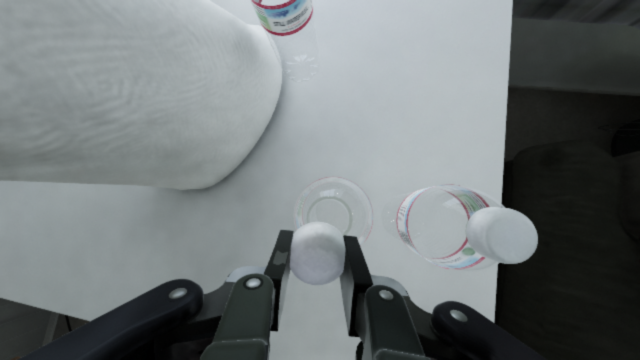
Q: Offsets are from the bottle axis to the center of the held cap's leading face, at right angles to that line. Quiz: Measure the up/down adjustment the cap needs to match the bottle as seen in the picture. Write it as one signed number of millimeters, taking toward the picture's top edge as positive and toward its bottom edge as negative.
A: +13.5 mm

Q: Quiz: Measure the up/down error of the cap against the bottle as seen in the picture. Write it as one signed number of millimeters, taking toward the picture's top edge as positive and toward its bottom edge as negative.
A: -13.5 mm

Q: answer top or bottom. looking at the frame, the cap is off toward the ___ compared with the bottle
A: bottom

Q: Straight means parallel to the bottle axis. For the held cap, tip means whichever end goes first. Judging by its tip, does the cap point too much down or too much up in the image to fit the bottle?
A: up

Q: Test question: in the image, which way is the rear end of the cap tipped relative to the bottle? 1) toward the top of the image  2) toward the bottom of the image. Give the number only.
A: 2

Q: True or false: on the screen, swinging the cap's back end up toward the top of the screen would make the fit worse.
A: False

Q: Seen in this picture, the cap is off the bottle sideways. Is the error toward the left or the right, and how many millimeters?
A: Toward the left, 4.8 mm

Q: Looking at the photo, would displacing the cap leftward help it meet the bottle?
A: No

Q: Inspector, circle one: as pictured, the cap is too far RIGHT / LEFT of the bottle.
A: Left

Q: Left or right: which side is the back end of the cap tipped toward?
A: Right

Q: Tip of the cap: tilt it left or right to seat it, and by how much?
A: Right by 6°

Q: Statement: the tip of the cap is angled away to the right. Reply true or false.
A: false
